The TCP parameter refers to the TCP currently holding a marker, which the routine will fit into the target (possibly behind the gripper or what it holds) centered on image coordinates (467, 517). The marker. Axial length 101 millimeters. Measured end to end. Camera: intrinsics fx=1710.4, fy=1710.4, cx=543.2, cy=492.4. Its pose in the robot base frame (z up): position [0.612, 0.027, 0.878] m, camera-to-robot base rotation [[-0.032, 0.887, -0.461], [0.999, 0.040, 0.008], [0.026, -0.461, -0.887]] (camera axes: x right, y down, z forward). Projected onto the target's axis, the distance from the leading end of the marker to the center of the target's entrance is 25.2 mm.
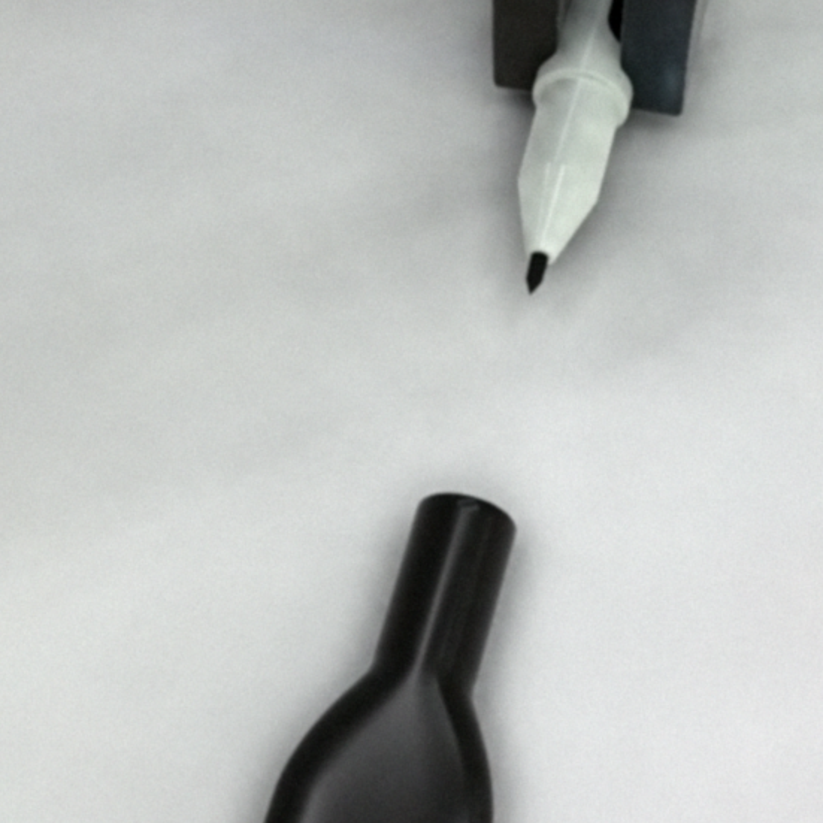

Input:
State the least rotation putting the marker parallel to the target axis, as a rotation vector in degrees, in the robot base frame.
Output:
[0, -1, -1]

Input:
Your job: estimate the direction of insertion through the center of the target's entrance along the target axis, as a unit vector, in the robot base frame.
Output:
[0.98, -0.19, 0.01]

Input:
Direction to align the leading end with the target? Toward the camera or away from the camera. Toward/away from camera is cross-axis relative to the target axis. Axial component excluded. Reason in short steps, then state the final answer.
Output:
Leading end at (529, 296), target at (467, 517)
Gap along the axis ≈ 25.2 mm
Pushed straight in, it lands at (470, 508)
Its miss has a component of 8.9 px toward the camera
Scale that way ≈ 4.56 px/mm
Offset = 8.9 / 4.56 = 2.0 mm
=> away

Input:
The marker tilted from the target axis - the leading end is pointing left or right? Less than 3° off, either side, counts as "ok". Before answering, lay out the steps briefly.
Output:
Leading end at (529, 296)
30 mm back along its center line: (587, 74)
If it were straight, that would be at (590, 76)
The difference has a component of 3.6 px left
At about 9.07 px/mm, that's 3.6 / 9.07 = 0.4 mm
Its tail end leans asin(0.4 / 30) = 1° that way, so its leading end points right
=> ok

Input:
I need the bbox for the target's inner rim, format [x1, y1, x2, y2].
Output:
[424, 494, 511, 538]

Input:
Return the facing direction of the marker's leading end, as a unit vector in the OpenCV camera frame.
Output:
[-0.21, 0.87, -0.45]
